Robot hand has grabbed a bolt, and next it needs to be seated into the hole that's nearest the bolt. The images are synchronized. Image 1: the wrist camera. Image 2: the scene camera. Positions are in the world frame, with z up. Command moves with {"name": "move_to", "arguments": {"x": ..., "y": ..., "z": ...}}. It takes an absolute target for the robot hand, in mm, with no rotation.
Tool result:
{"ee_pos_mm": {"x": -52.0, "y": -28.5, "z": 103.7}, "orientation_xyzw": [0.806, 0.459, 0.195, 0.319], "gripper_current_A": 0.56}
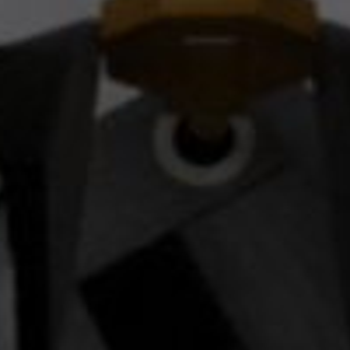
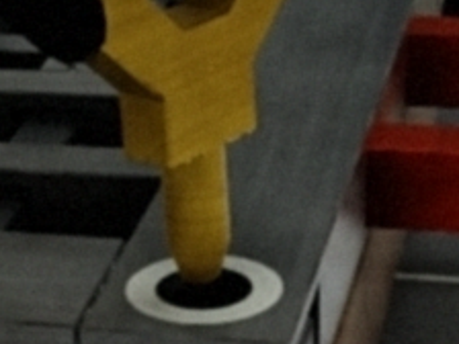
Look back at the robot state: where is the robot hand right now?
{"x": -52.0, "y": -28.5, "z": 103.7}
